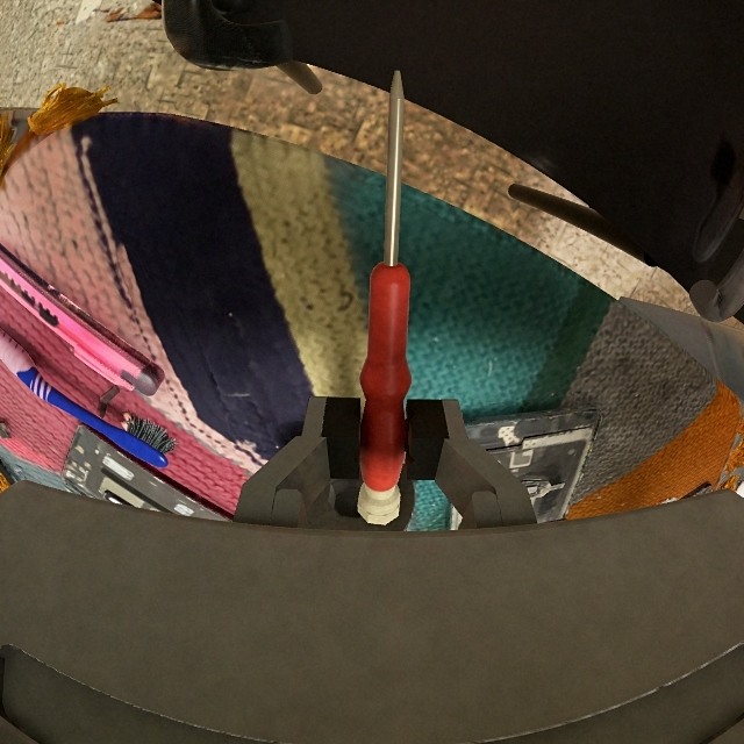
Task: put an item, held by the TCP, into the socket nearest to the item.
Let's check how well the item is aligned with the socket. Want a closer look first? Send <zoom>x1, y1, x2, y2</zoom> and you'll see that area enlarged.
<zoom>240, 380, 440, 580</zoom>
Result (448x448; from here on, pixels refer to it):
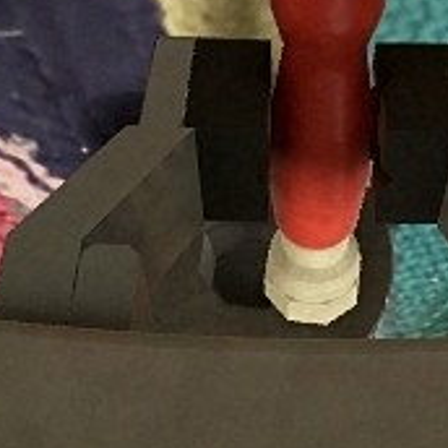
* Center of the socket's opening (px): (252, 257)
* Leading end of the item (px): (312, 286)
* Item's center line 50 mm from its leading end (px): (324, 61)
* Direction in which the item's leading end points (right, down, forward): [-0.02, 0.81, 0.59]
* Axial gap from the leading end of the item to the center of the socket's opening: 0.0049 m
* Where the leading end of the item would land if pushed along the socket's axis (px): (312, 292)
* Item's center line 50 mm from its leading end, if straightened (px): (312, 187)
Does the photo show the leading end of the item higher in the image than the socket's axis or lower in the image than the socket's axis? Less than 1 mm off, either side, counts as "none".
Lower
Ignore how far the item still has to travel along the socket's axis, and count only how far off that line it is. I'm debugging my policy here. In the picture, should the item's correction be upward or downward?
Upward
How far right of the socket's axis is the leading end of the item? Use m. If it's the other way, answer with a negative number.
0.0103
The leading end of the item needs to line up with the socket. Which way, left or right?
Left
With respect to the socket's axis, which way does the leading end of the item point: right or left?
Left
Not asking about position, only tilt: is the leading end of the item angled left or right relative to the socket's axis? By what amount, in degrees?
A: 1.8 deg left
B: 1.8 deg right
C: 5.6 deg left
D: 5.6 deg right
A
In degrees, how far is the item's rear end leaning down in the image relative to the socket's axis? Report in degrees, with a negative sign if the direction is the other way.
-20.4
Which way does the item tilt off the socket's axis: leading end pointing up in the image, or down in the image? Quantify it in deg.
Down, 20.4 deg
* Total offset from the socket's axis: 0.0121 m
